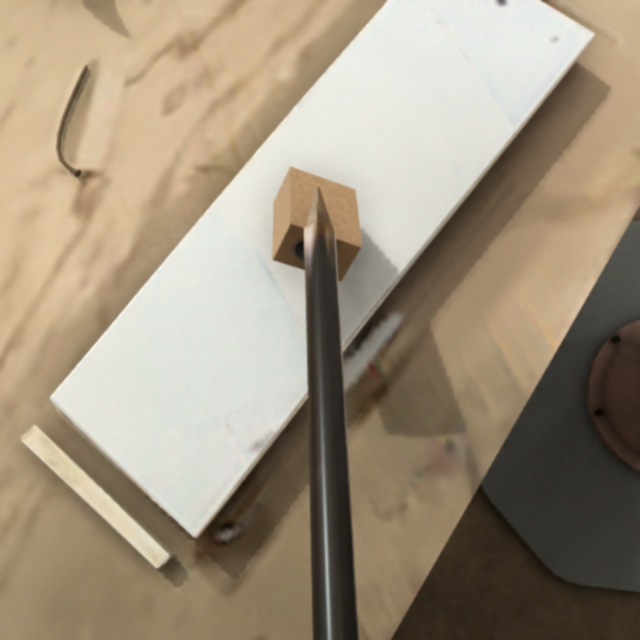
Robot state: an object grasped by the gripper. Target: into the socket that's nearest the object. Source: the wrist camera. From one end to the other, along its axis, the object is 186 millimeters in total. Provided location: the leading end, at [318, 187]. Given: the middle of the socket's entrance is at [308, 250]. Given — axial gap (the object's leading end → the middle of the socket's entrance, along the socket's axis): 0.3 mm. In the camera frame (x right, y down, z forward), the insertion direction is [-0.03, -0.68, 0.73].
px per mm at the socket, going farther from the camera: 3.0
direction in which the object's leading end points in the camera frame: [-0.03, -0.81, 0.59]
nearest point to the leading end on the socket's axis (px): [308, 250]
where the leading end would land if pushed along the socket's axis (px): [318, 186]
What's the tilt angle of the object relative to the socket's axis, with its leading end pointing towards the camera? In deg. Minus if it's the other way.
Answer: 11
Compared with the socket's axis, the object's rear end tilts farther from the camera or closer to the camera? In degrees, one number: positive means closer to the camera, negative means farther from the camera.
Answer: -11
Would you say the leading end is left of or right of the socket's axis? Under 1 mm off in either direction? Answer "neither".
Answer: right
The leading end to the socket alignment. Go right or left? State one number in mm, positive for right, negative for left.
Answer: -3
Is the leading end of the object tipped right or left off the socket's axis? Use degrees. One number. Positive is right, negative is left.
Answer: 1
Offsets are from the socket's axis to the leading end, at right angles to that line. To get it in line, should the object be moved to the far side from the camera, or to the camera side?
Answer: To the far side from the camera, 20 mm.
